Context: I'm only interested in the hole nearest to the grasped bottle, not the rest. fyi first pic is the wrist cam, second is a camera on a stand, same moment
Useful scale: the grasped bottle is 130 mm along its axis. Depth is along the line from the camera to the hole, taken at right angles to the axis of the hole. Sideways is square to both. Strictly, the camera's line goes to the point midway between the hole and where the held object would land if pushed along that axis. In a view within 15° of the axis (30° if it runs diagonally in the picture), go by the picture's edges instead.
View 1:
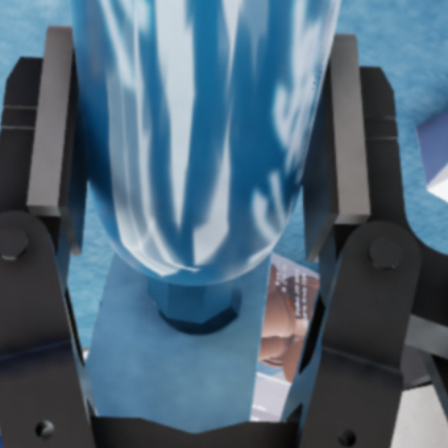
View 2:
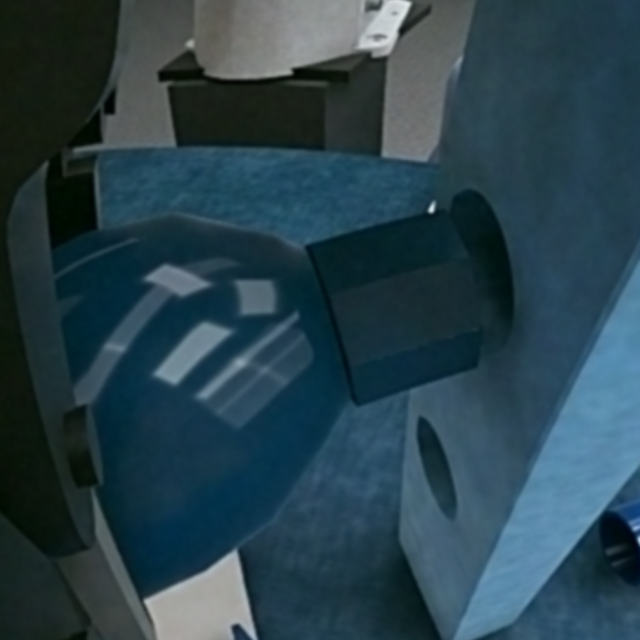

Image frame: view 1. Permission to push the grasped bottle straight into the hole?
Not yet. Tilt the grasped bottle's back end 5° nearer to the camera, pivoting on its leading end. Shift the grasped bottle 2.0 mm to the right. Then slide it straight in.
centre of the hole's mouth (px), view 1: [198, 293]
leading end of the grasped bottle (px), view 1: [191, 286]
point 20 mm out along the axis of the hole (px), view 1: [201, 251]
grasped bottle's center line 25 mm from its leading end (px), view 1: [194, 222]
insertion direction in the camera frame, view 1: [0.00, 0.52, 0.86]
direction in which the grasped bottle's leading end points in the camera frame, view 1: [-0.01, 0.59, 0.81]
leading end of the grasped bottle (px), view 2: [453, 287]
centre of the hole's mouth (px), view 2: [475, 273]
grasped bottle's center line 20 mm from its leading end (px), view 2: [297, 337]
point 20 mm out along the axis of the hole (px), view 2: [322, 310]
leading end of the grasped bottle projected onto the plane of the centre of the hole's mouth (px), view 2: [481, 281]
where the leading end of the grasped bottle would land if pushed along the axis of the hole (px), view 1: [190, 294]
